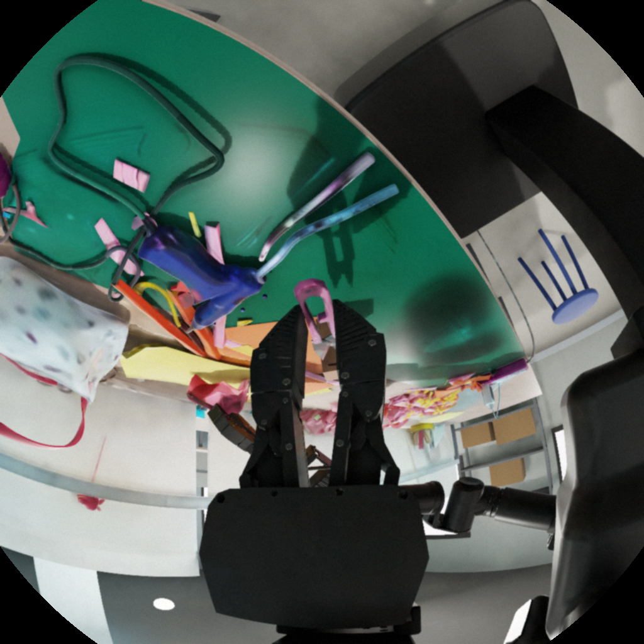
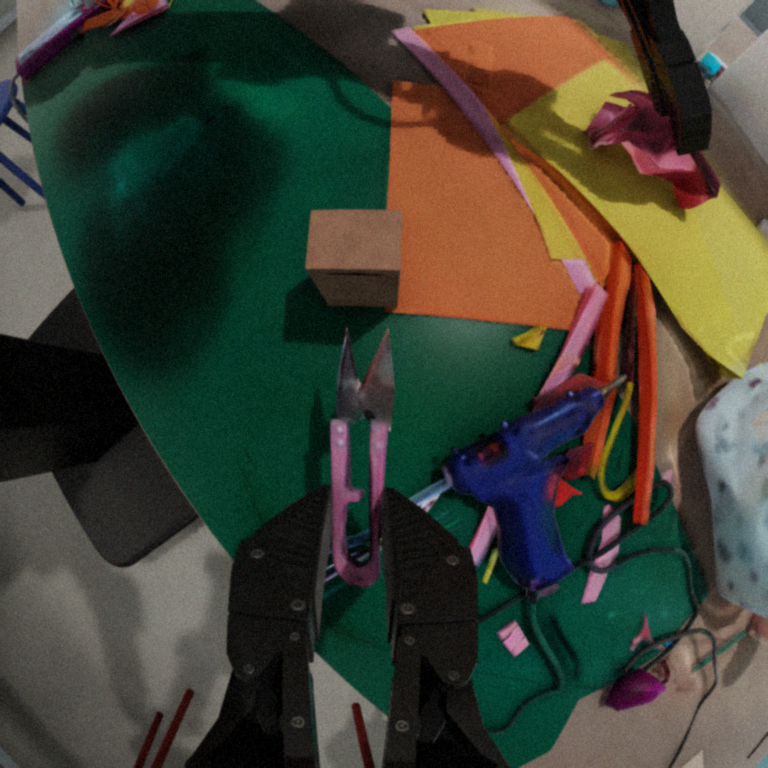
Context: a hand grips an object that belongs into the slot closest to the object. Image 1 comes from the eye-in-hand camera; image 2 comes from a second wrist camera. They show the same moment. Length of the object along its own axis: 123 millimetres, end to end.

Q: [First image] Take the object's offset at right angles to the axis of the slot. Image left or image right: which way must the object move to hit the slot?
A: Image right
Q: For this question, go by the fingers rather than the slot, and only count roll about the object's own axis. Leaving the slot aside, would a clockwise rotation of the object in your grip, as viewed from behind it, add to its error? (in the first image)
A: No
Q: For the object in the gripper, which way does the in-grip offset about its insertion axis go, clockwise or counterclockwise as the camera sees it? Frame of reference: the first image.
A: counterclockwise
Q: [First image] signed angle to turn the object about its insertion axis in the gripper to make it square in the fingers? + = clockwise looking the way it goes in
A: +15°
